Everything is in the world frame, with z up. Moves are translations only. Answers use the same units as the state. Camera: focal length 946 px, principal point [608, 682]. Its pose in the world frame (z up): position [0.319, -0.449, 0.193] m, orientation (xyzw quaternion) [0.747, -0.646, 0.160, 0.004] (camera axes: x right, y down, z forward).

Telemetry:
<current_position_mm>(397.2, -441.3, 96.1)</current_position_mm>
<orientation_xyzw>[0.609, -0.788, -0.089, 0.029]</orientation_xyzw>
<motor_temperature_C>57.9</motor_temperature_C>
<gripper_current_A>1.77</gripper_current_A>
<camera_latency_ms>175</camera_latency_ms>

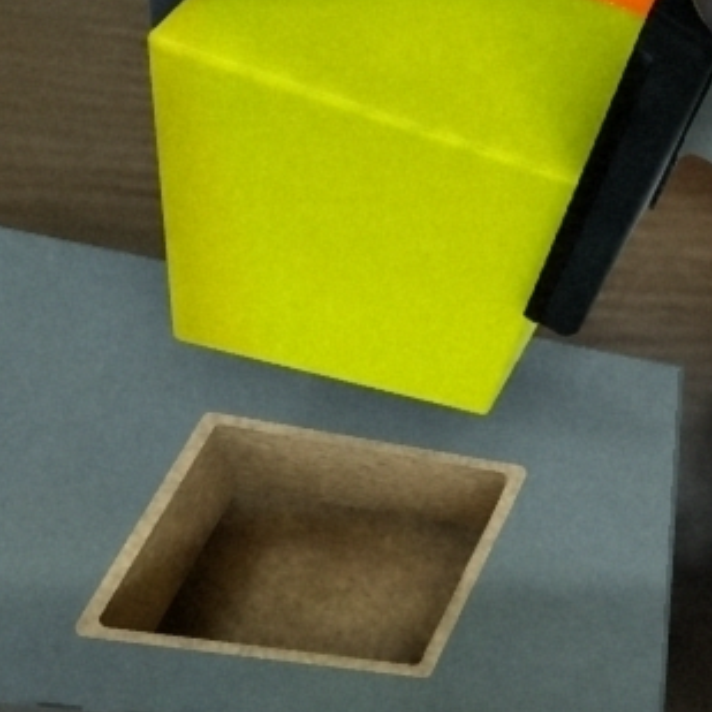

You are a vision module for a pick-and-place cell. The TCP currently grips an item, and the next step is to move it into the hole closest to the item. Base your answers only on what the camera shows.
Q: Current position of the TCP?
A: (397.2, -441.3, 96.1)

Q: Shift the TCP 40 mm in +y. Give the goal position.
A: (397.2, -401.3, 96.1)

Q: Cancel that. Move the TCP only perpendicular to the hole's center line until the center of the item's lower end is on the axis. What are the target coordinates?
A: (369.8, -436.5, 96.1)
